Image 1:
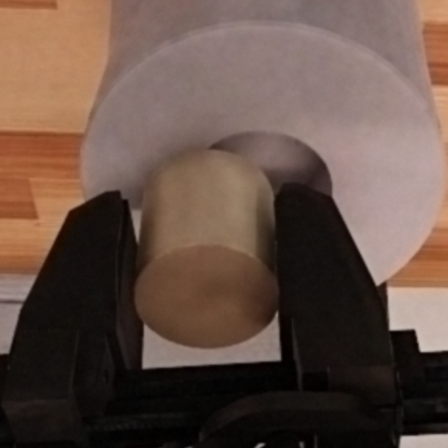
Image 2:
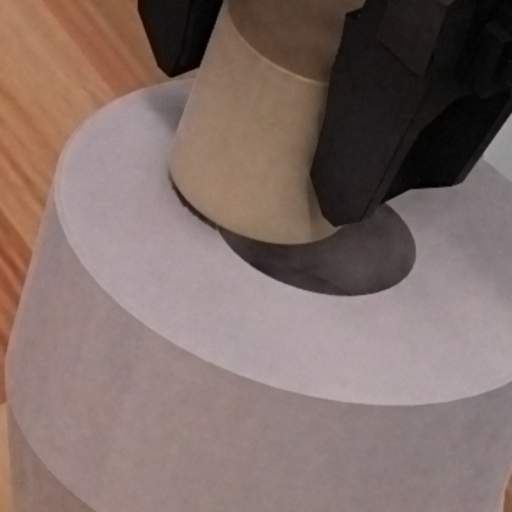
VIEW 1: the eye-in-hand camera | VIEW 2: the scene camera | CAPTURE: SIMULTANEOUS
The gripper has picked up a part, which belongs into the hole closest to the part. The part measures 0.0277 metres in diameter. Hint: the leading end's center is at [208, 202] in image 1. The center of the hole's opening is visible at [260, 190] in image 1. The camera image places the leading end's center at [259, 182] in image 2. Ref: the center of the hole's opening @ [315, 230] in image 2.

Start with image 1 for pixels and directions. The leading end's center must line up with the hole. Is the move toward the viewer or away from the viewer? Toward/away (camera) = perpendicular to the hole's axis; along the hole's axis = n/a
Toward

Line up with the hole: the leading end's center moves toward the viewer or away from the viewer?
Toward

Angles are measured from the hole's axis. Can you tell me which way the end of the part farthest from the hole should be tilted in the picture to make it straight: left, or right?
Left

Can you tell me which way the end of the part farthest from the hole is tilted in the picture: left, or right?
Right

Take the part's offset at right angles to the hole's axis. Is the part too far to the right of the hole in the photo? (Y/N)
N

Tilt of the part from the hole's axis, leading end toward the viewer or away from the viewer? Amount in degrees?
Away, 1°

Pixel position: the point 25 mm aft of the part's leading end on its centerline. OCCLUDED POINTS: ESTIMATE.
[207, 283]

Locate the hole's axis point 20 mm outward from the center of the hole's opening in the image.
[257, 253]

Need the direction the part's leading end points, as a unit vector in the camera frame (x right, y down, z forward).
[0.00, -0.67, 0.74]

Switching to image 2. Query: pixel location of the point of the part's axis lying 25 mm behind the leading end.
[310, 49]

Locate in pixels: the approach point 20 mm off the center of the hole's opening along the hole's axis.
[350, 119]

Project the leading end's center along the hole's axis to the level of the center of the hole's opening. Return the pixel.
[257, 190]

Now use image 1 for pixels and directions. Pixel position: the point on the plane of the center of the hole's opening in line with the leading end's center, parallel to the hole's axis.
[209, 198]

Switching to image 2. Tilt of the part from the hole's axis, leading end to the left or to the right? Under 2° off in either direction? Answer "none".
Left

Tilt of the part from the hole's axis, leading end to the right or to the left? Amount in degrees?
Left, 3°

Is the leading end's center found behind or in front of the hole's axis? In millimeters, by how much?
Behind, 5.5 mm

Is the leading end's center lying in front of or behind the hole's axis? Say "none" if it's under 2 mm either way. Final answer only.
Behind
